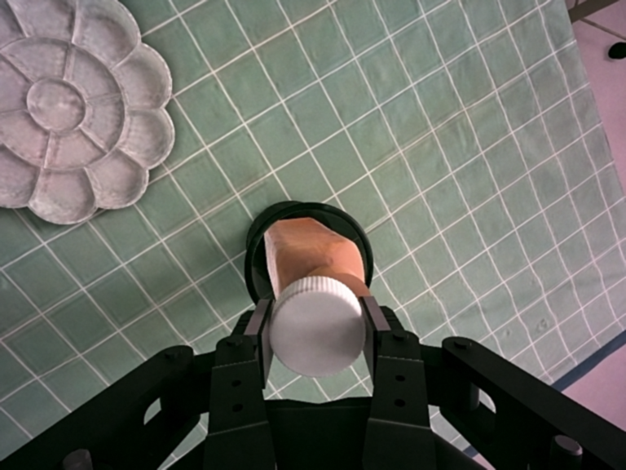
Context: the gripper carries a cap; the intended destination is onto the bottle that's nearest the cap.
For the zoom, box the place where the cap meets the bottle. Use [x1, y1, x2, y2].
[200, 190, 430, 420]
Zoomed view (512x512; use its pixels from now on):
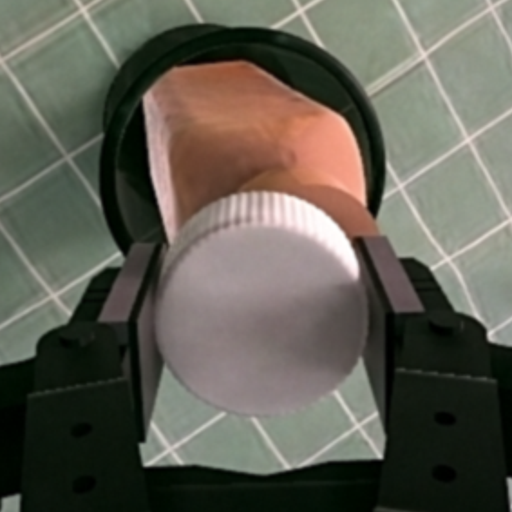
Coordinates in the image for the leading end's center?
(260,285)
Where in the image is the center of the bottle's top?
(307,261)
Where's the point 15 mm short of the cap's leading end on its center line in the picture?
(261,321)
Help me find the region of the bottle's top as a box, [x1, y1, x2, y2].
[229, 184, 382, 336]
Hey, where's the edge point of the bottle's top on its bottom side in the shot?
(306,337)
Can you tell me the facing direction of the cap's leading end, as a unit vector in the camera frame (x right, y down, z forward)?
[0.00, -0.20, 0.98]
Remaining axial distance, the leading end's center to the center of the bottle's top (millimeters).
6.0 mm
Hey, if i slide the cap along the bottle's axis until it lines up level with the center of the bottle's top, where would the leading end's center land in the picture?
(254,274)
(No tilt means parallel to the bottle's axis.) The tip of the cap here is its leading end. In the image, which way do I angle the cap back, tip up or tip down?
Tip down
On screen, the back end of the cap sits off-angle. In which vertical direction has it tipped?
Down
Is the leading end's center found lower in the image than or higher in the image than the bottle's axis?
lower
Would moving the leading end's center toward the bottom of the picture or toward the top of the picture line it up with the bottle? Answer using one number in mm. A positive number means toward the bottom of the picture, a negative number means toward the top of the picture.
-1.8
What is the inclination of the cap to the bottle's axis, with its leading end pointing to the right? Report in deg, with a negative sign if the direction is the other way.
12
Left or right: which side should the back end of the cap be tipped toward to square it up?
Right
